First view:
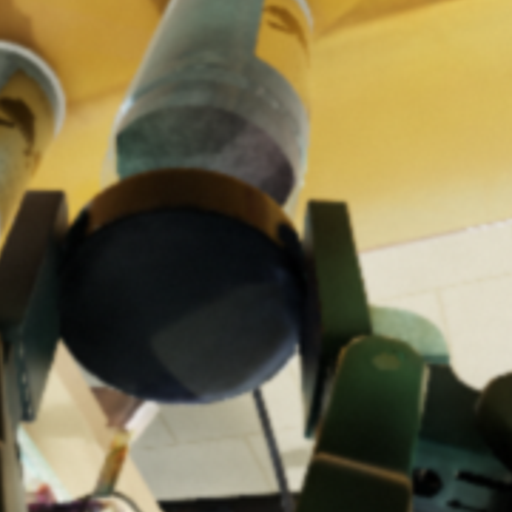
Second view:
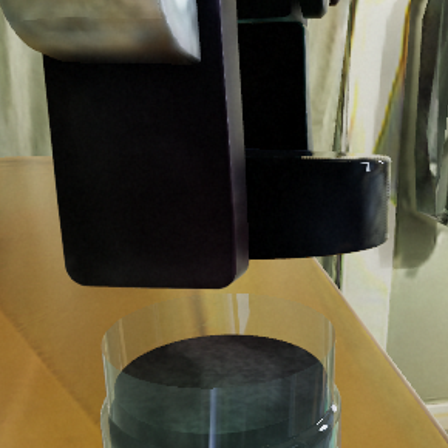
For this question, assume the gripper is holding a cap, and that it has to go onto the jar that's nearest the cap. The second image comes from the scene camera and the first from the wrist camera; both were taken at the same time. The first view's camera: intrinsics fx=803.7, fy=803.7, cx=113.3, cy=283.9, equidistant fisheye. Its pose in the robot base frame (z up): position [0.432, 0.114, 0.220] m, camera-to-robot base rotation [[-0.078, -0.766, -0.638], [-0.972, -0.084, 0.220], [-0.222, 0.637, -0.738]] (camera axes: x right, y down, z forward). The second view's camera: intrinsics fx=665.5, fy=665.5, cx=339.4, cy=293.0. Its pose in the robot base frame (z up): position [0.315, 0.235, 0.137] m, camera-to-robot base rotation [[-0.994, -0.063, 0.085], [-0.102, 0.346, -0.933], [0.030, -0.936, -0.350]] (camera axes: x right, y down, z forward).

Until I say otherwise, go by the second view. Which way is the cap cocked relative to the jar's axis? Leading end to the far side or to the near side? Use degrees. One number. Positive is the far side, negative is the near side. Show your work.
If it were straight, the cap would be seen about 74° from end-on
It's seen about 81° from end-on
Its back end leans 81 - 74 = 7° to the far side, so its leading end points to the near side
Final answer: -7
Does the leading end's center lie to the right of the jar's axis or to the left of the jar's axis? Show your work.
Leading end at (249, 234), jar at (223, 376)
Gap along the axis ≈ 26.2 mm
Pushed straight on, it lands at (252, 379)
Its miss has a component of 29.1 px right
Scale that way ≈ 5.77 px/mm
Offset = 29.1 / 5.77 = 5.0 mm
Final answer: right
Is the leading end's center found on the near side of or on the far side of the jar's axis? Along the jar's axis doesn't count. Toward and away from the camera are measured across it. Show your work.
The second view: leading end at (249, 234), jar at (223, 376)
The first view: leading end at (183, 271), jar at (203, 171)
Let g be the gap along the axis, d the offset away from the second view's camera, and s the offset to the right in the second view
s ≈ 5.0 mm
In the second view it looks 22.5 mm out along the axis: 0.89 g + 0.46 d - 0.01 s = 22.5
In the first view it looks 0.9 mm across the axis (right is positive): 0.89 d + 0.46 s = 0.9
Solving: g = 26.2 mm, d = -1.6 mm
Final answer: near side
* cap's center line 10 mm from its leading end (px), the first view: (180, 307)
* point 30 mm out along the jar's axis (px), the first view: (180, 262)
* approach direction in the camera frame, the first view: [0.22, -0.64, 0.74]
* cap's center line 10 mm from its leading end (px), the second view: (249, 171)
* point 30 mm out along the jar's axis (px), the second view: (217, 209)
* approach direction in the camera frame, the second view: [-0.03, 0.94, 0.35]
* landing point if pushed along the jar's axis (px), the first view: (202, 192)
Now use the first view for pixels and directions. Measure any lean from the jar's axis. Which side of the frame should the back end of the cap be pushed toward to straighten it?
Left
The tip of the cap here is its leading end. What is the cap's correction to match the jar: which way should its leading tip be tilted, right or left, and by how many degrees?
Right, 7 degrees
